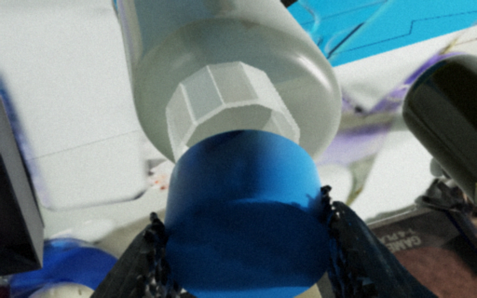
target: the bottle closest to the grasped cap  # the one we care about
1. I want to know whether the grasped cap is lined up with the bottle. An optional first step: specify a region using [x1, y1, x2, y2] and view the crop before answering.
[110, 30, 360, 280]
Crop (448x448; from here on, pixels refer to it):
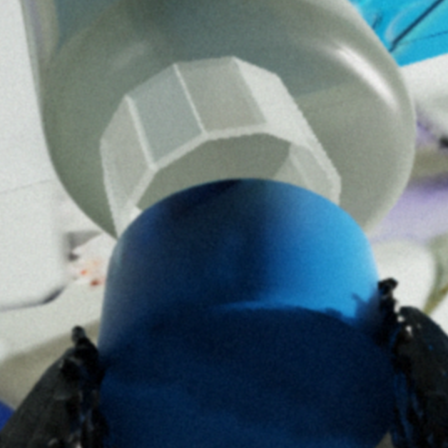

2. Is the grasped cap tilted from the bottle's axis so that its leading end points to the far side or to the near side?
far side

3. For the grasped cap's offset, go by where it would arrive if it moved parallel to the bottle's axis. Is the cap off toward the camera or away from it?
away

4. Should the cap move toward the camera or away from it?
toward

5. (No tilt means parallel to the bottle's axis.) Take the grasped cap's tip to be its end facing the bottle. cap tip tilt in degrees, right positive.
12

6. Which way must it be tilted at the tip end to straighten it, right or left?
left
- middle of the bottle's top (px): [233, 220]
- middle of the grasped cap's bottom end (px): [242, 287]
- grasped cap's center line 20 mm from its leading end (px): [248, 399]
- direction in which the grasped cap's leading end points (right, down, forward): [-0.03, -0.61, 0.79]
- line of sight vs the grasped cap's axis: 43°
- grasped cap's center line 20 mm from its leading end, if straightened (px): [286, 400]
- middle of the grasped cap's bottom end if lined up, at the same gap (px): [245, 248]
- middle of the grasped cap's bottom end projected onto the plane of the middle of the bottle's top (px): [230, 259]
